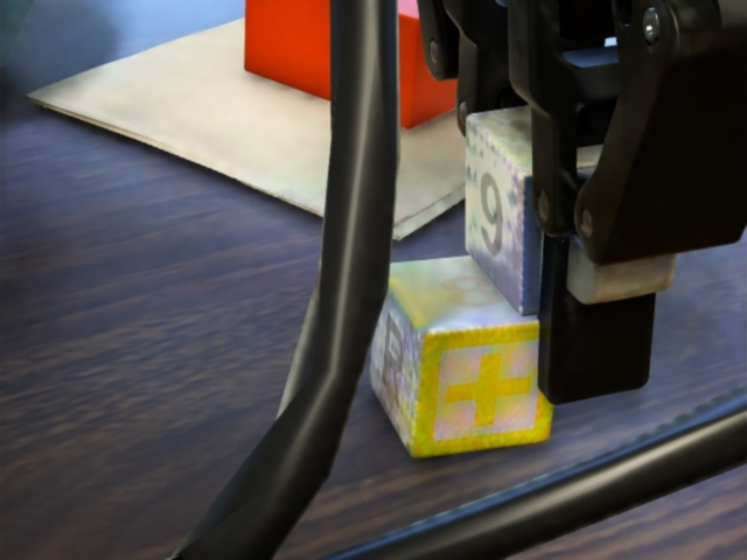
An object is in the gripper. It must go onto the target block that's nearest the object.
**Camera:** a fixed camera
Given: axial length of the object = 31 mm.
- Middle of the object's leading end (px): (560,272)
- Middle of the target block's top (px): (469,289)
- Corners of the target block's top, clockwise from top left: (375,262), (512,249), (567,318), (422,333)
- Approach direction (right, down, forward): [-0.05, 0.88, 0.47]
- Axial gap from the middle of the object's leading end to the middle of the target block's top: 2 mm
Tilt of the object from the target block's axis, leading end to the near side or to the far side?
Far side
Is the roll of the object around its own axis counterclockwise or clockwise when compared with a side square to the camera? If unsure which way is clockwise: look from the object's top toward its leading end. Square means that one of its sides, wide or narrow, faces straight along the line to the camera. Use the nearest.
Counterclockwise
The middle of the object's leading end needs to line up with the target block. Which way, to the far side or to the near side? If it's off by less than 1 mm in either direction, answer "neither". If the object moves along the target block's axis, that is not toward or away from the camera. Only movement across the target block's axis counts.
Near side
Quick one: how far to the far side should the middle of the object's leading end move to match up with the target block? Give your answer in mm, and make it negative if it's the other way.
-8
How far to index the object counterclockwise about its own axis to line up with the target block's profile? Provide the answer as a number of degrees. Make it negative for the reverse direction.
-1
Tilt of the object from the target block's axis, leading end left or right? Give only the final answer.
Right
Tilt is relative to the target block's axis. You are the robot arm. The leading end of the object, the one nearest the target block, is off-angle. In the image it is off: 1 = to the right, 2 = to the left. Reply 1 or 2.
1
